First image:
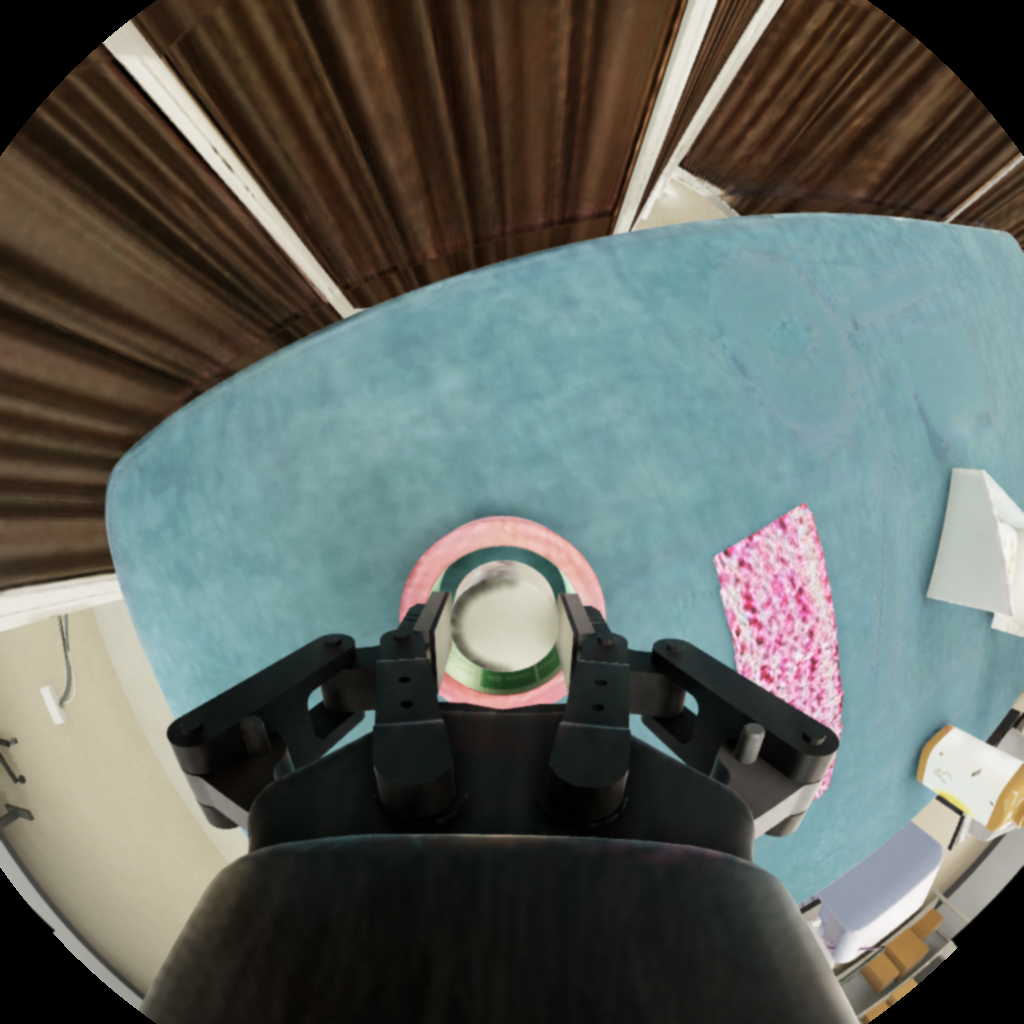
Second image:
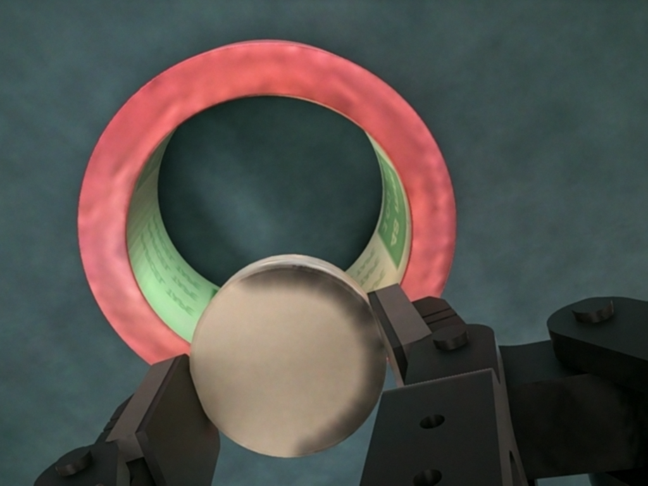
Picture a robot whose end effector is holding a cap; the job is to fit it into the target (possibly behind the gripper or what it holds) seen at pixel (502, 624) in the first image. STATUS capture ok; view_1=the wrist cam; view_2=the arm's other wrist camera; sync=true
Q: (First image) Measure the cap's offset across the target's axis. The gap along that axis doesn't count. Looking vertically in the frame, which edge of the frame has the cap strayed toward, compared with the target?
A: The top edge

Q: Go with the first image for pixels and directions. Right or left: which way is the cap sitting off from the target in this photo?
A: right

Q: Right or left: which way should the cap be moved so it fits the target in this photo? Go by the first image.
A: left

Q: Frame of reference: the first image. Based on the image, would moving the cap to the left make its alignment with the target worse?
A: No

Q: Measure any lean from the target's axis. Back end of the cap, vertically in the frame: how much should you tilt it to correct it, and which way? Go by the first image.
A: 13°, up
